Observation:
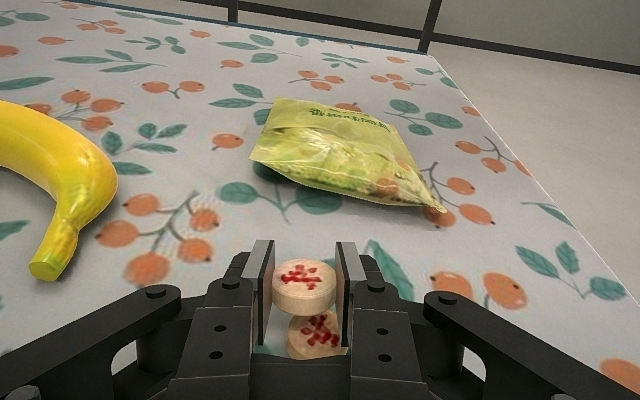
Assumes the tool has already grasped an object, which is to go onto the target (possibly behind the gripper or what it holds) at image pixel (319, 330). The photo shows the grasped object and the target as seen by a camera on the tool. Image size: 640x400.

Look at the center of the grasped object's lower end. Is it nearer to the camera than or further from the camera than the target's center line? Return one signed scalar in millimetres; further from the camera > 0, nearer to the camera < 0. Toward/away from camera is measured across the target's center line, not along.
2
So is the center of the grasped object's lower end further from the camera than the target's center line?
Yes
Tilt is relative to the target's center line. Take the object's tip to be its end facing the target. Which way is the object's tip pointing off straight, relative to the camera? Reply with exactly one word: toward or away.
toward
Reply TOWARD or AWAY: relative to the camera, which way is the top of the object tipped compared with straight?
AWAY
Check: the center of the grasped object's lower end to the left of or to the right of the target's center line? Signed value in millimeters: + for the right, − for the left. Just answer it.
-9
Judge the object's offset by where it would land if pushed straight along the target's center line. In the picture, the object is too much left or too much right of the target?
Too much left
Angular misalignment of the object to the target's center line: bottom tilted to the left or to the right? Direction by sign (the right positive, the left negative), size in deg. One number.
8.2
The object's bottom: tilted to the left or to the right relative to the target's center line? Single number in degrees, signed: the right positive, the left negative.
8.2
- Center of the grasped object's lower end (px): (304,296)
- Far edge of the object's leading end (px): (309,277)
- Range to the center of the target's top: 17.1 cm
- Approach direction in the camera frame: [-0.15, 0.81, 0.57]
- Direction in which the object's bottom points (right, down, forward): [-0.03, 0.91, 0.41]
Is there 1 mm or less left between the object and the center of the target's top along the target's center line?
No
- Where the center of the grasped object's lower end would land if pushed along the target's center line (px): (299,321)
